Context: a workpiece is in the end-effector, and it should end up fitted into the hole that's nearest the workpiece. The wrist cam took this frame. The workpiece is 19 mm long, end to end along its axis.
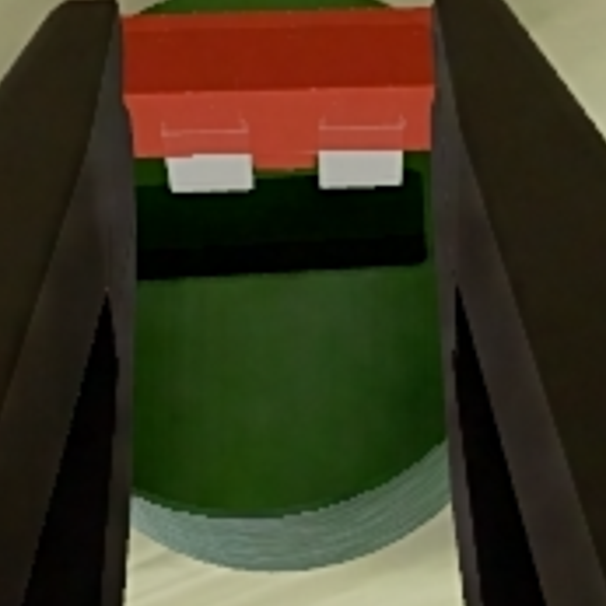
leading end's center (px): [286, 184]
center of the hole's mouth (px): [256, 225]
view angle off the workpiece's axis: 20 degrees
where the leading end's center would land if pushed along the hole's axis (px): [288, 190]
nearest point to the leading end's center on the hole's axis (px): [254, 219]
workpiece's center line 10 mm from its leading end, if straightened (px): [267, 120]
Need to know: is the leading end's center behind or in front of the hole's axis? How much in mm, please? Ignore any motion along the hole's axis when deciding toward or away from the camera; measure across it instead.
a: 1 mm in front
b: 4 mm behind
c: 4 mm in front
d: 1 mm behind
d
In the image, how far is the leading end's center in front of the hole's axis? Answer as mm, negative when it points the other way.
-1
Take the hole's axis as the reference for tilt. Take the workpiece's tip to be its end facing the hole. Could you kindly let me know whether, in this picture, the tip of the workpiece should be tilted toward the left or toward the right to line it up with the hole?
The tip should be tilted toward the right.
